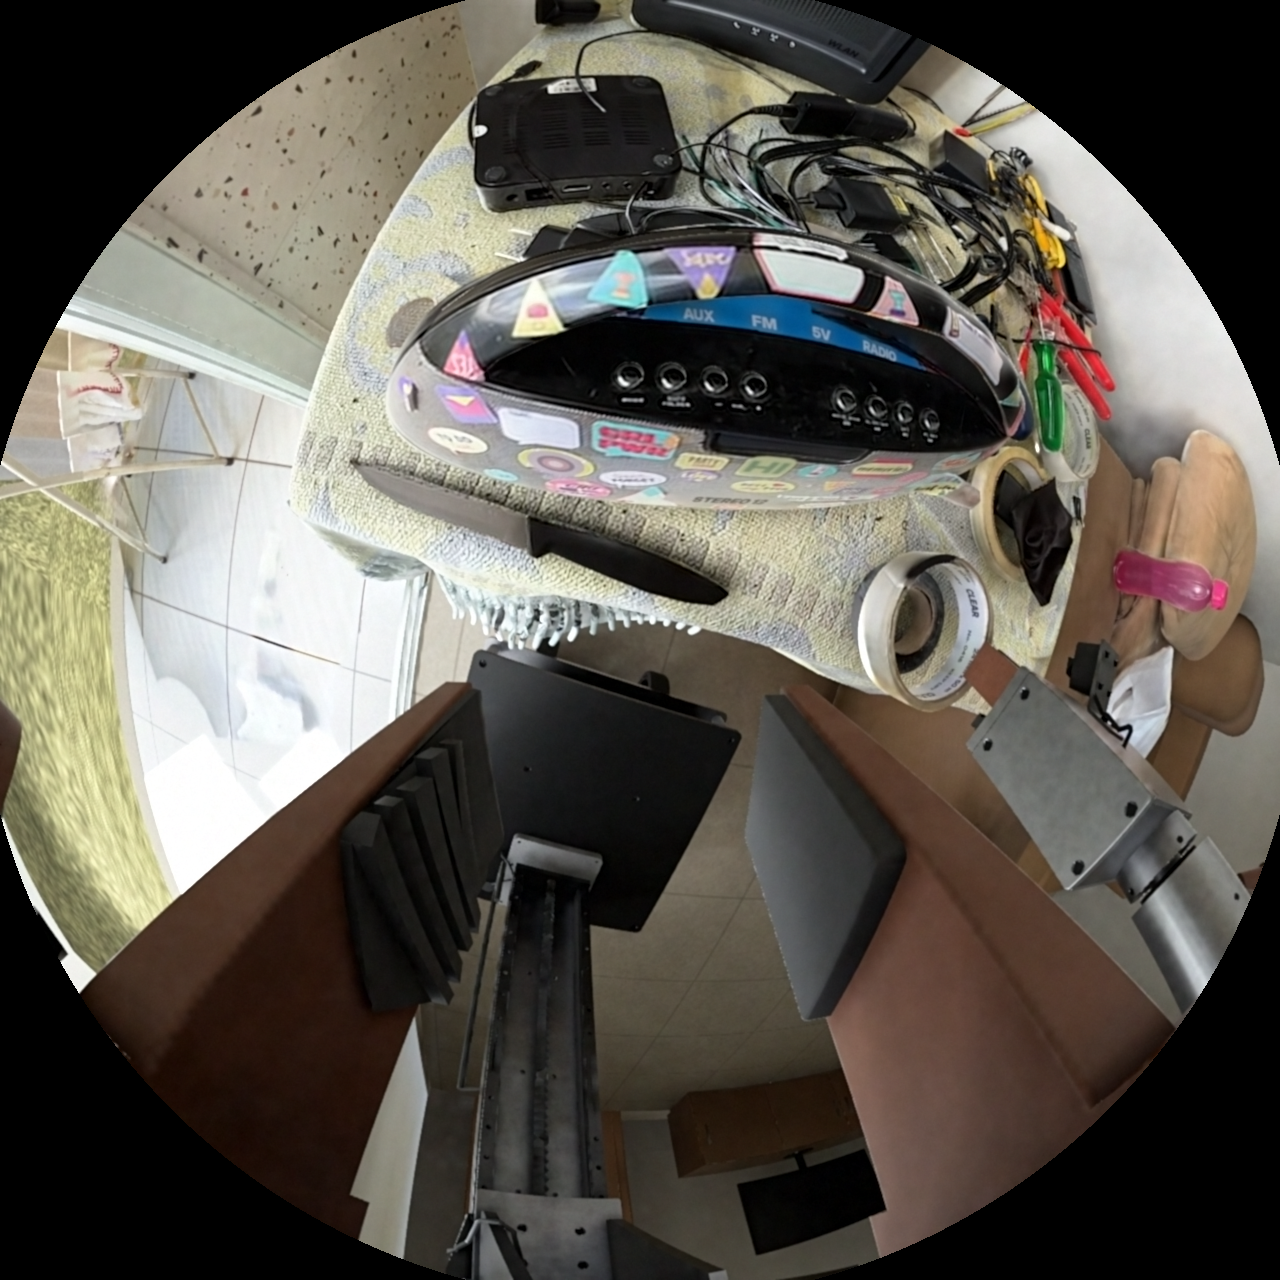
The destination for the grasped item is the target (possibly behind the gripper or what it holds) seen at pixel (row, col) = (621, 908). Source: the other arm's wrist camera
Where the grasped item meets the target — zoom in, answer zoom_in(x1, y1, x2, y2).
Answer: zoom_in(810, 540, 1010, 740)
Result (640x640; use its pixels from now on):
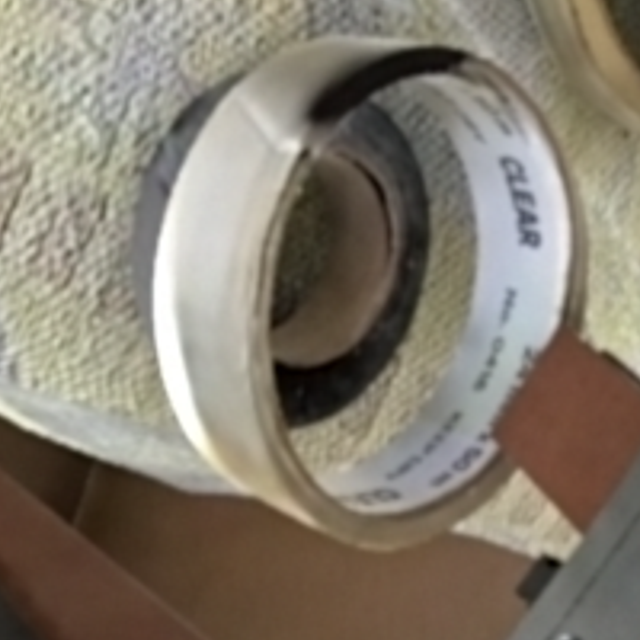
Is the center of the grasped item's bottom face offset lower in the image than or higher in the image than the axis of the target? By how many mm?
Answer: 0.8 mm lower
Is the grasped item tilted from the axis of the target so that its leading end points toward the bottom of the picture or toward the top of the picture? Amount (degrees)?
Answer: 2.8° down
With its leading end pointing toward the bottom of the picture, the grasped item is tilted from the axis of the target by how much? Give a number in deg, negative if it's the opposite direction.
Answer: +2.8
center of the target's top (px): (315, 259)
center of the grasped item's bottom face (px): (341, 272)
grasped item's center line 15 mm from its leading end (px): (391, 285)
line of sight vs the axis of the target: 41.0°
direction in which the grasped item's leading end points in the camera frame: [-0.13, -0.19, 0.97]
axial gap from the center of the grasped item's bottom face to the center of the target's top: 8.2 mm
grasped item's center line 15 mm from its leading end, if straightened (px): (389, 288)
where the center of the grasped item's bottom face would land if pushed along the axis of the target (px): (316, 263)
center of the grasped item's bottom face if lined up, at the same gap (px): (340, 267)
